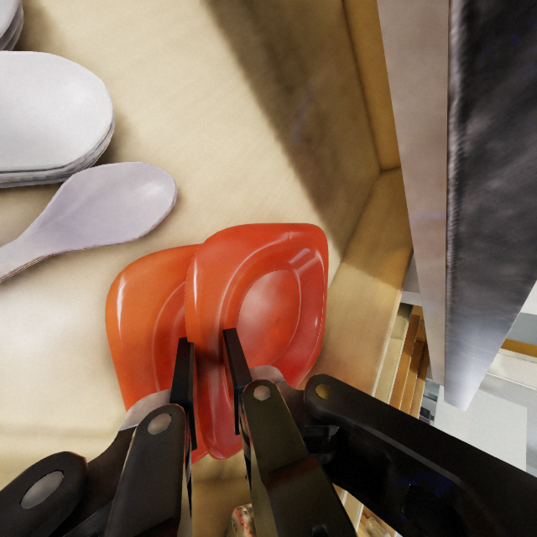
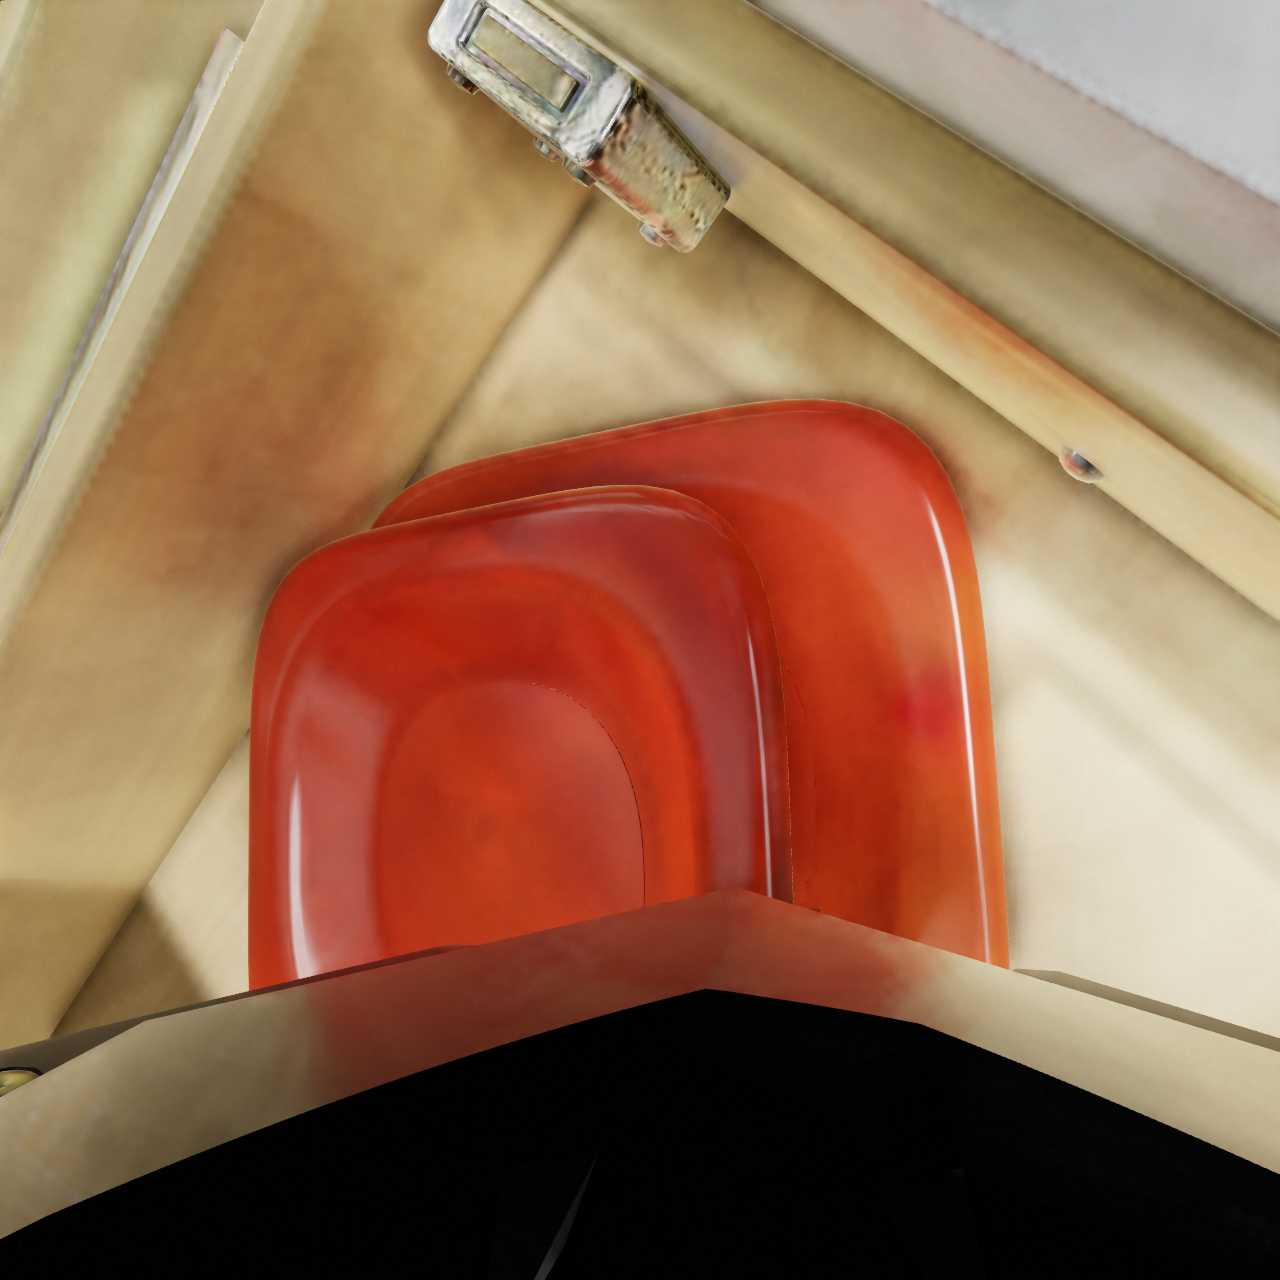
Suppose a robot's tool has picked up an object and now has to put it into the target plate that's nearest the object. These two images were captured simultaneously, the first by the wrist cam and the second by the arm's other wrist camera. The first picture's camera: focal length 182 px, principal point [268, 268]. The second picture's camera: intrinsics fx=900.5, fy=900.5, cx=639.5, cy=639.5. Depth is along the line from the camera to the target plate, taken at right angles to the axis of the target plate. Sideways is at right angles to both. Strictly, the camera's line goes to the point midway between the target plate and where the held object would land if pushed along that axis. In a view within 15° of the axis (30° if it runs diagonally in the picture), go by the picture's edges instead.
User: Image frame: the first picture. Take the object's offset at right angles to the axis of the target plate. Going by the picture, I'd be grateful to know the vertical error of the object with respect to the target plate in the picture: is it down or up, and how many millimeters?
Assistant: Up, 25 mm

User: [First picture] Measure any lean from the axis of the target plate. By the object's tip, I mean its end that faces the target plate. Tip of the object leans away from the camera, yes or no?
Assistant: No

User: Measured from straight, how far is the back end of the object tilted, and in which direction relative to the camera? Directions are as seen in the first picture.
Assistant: 7°, away from the camera

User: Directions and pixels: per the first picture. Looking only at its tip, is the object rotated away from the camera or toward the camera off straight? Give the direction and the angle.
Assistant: Toward the camera, 7°

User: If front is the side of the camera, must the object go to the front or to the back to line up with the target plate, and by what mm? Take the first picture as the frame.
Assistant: To the front, 7 mm.

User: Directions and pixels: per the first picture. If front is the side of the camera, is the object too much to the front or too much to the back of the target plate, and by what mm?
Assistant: Too much to the back, 7 mm.

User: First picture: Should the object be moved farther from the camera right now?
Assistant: No
